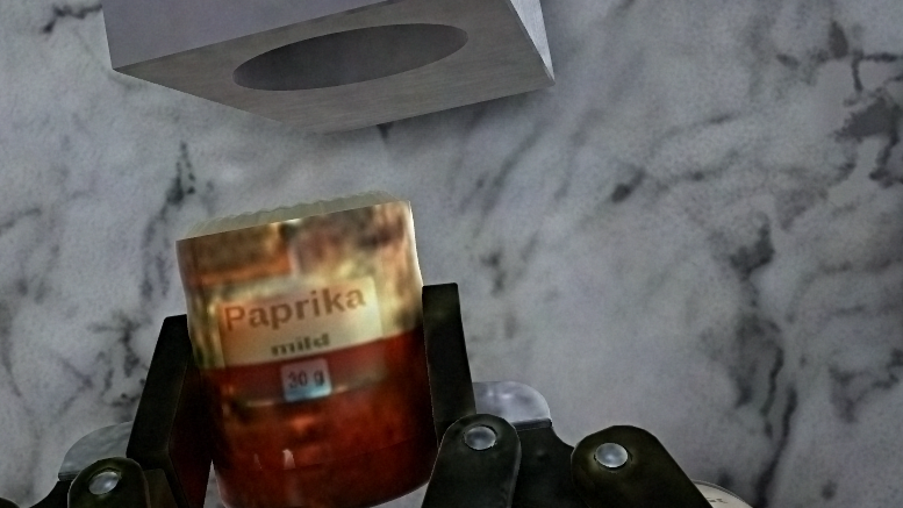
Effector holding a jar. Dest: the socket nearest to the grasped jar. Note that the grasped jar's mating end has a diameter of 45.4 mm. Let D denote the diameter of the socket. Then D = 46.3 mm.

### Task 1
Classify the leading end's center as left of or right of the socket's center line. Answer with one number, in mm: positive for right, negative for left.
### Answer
-16.4

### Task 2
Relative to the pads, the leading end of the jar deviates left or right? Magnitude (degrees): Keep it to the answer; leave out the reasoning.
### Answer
3 deg left

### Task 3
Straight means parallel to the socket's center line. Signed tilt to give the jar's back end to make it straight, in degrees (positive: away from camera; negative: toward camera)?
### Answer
-3°

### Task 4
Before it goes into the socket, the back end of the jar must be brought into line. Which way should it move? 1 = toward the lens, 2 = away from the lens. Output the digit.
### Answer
1

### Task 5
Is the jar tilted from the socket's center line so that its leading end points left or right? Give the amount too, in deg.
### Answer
0 deg

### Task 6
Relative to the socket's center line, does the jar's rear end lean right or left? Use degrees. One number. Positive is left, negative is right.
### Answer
0
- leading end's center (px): (290, 204)
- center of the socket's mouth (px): (351, 60)
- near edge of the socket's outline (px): (351, 29)
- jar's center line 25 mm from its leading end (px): (313, 333)
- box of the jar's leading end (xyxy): [188, 186, 390, 222]
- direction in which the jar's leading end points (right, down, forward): [-0.18, -0.98, 0.01]
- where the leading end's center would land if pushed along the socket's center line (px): (267, 73)
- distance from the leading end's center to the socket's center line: 16.4 mm
